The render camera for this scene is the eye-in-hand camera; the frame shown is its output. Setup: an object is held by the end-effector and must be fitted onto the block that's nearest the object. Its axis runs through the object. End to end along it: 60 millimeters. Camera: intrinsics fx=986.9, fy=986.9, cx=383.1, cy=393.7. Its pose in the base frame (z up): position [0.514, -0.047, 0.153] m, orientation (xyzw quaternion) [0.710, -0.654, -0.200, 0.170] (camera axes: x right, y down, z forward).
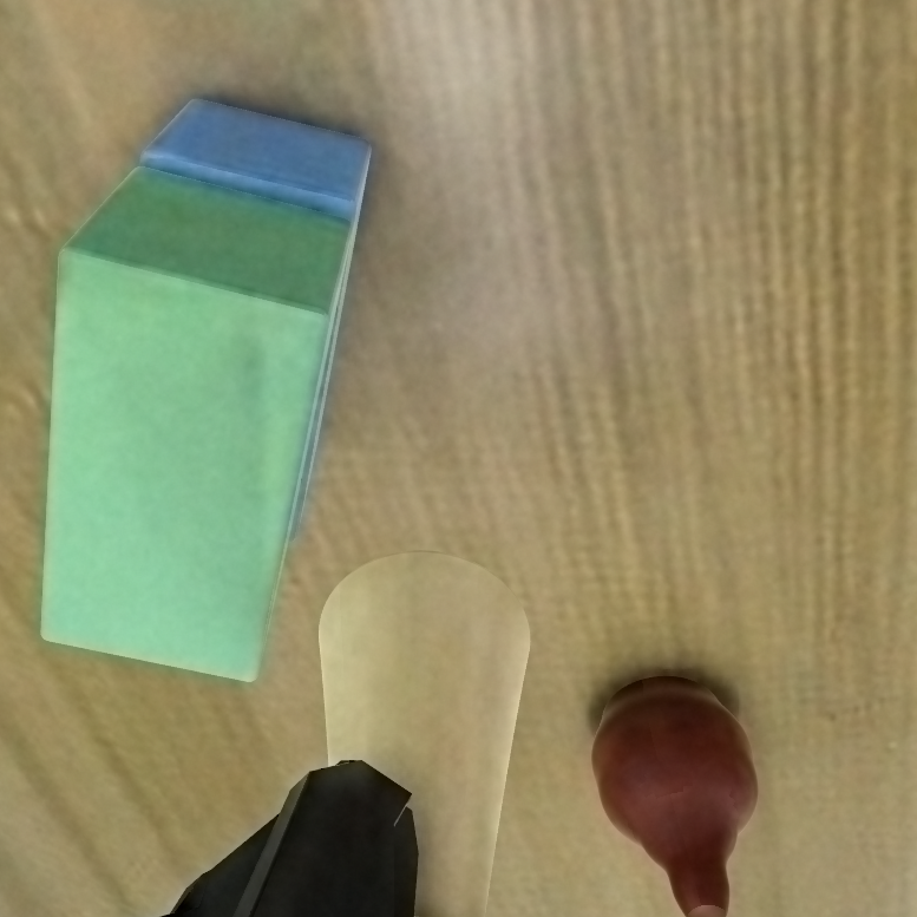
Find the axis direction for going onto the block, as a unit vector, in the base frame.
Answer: [0.00, 0.00, -1.00]
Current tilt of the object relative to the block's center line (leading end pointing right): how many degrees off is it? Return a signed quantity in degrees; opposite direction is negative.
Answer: 1
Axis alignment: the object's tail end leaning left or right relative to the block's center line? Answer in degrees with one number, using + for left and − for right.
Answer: 1
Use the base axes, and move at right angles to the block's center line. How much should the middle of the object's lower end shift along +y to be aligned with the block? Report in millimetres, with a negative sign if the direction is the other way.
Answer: 31.8
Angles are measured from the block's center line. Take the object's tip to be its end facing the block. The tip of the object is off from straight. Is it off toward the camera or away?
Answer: away
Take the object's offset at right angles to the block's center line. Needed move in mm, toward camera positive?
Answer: 8.7 mm
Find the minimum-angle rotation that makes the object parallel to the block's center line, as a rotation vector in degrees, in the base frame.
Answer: [1, -5, 0]
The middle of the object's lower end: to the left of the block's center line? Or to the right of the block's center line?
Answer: right
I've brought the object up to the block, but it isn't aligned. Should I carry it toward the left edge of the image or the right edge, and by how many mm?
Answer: The left edge, 33.3 mm
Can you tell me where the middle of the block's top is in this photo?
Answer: [168, 495]
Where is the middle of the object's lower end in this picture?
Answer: [423, 634]
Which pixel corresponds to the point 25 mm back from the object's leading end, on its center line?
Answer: [415, 800]
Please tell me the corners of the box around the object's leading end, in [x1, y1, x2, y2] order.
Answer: [320, 547, 529, 713]
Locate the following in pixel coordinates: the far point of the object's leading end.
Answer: [401, 711]
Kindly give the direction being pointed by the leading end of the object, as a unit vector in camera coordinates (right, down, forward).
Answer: [0.07, -0.43, 0.90]
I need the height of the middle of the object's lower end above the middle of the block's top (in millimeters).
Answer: 5.4 mm
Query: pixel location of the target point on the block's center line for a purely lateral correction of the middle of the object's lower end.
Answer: [157, 523]
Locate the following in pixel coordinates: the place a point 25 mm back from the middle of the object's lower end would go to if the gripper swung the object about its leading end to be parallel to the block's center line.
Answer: [417, 814]
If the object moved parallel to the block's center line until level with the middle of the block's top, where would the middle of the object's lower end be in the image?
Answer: [425, 603]
